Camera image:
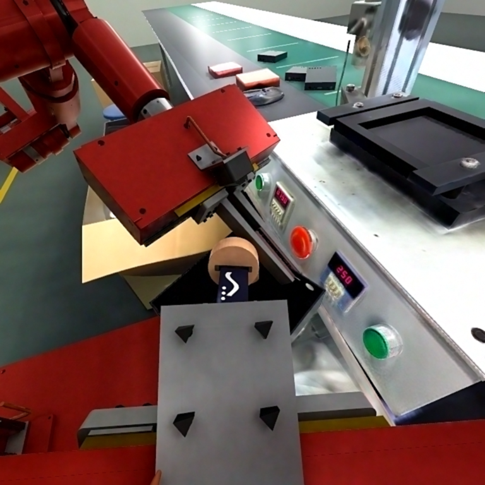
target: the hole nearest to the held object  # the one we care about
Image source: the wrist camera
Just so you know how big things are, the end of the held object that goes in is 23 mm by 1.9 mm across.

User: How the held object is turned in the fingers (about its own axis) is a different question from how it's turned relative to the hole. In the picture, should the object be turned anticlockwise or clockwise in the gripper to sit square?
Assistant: anticlockwise

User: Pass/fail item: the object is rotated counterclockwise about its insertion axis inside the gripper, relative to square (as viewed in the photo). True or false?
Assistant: False

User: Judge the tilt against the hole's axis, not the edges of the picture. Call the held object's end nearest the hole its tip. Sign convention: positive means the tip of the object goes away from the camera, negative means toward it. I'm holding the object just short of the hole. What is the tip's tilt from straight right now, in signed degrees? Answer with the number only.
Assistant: -13

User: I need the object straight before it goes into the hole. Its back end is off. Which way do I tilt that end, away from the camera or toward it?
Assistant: Toward the camera.

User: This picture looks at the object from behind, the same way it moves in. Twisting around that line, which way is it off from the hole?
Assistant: Clockwise.

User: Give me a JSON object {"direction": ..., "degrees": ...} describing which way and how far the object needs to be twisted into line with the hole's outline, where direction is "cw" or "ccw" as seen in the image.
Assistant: {"direction": "ccw", "degrees": 4}

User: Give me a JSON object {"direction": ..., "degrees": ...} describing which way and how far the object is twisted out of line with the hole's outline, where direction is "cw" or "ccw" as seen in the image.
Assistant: {"direction": "cw", "degrees": 4}

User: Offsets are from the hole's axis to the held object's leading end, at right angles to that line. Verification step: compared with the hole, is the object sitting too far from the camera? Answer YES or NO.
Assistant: NO

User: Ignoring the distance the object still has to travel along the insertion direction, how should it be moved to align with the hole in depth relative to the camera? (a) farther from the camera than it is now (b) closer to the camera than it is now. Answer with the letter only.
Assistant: a

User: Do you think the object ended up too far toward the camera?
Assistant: Yes
